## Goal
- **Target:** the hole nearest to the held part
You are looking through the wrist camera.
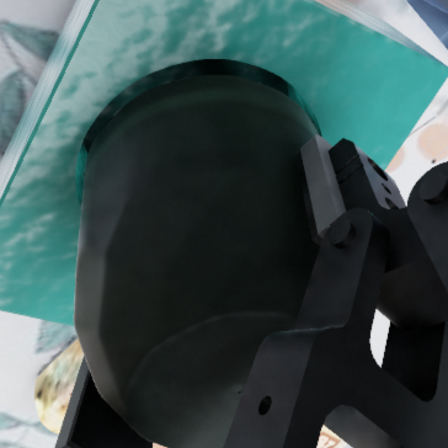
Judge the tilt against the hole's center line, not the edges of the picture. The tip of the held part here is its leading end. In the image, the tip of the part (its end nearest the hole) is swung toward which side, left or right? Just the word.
right
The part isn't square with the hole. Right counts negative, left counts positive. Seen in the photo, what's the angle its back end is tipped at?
5°
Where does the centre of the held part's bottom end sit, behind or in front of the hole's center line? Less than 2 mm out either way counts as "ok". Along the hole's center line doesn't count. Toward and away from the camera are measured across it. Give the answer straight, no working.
ok
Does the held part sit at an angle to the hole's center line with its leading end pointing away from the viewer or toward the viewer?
Toward
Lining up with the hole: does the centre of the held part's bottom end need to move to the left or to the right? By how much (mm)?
Left, 0.3 mm
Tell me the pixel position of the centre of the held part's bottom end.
x=207, y=181
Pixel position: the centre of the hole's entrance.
x=204, y=174
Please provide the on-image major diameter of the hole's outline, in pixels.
252 px
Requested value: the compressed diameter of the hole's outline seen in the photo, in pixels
207 px
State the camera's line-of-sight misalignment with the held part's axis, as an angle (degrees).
39 deg
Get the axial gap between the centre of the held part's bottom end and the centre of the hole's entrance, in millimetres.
4.6 mm
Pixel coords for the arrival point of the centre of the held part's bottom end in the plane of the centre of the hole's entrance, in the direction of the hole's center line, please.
x=205, y=173
